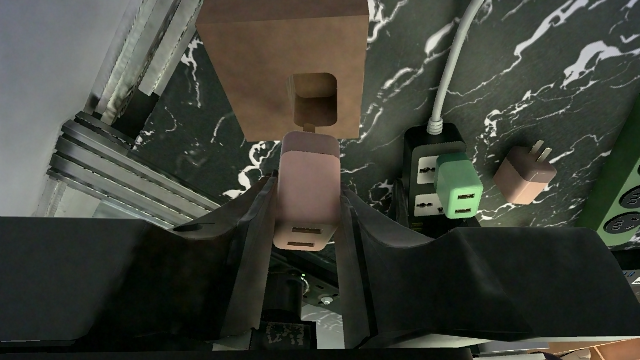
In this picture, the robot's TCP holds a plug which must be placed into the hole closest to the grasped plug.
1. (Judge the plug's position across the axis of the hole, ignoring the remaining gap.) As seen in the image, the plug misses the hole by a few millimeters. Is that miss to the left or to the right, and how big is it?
To the left, 3 mm
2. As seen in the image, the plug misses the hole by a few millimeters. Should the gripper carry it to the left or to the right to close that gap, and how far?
To the right, 3 mm
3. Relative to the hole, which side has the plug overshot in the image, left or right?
Left
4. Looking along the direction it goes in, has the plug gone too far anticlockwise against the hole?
No
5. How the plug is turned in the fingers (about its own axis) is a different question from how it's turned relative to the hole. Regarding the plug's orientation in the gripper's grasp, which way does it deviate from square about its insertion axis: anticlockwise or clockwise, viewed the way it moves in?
Clockwise
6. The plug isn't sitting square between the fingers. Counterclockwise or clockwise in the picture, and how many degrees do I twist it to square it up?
Counterclockwise, 9°
